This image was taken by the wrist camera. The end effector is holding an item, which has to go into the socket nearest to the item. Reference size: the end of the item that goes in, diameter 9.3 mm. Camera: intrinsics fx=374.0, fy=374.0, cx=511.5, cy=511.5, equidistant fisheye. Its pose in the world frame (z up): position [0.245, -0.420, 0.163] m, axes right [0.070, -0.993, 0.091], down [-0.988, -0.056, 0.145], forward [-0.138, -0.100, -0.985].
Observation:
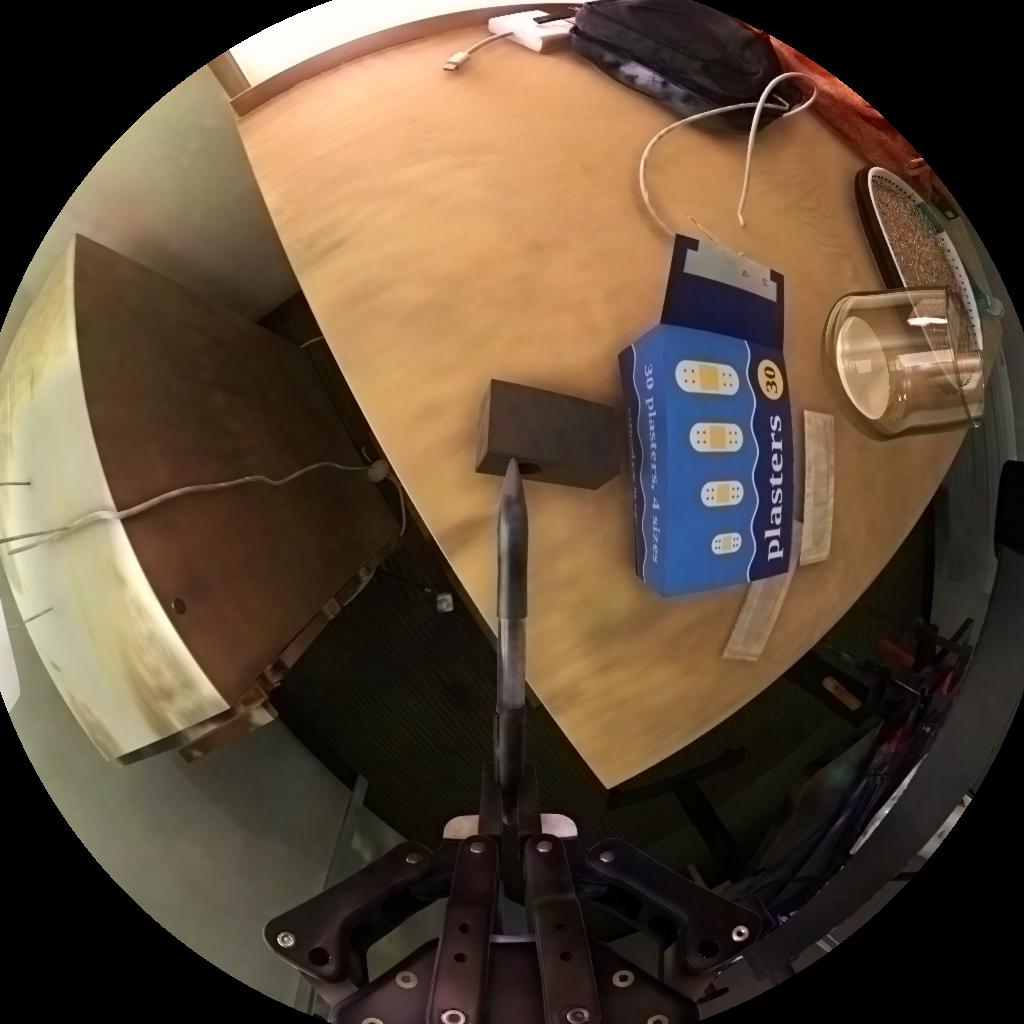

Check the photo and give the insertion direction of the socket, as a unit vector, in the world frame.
[0.90, 0.00, -0.43]
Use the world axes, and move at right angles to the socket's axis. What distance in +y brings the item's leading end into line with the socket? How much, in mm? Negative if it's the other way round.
-6
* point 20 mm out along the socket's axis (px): (526, 525)
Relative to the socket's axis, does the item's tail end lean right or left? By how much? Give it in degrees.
1° right
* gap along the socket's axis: 1 mm
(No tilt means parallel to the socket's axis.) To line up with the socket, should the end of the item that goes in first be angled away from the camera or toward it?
away
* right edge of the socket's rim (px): (541, 469)
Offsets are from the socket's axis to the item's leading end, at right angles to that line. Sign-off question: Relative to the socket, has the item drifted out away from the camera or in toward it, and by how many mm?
In toward the camera, 9 mm
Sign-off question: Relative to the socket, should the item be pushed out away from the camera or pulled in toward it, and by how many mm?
Out away from the camera, 9 mm
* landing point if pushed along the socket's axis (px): (513, 456)
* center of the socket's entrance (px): (527, 468)
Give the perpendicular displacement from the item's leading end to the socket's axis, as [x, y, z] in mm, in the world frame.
[-3.8, -5.8, -7.9]
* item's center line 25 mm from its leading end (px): (512, 536)
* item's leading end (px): (513, 458)
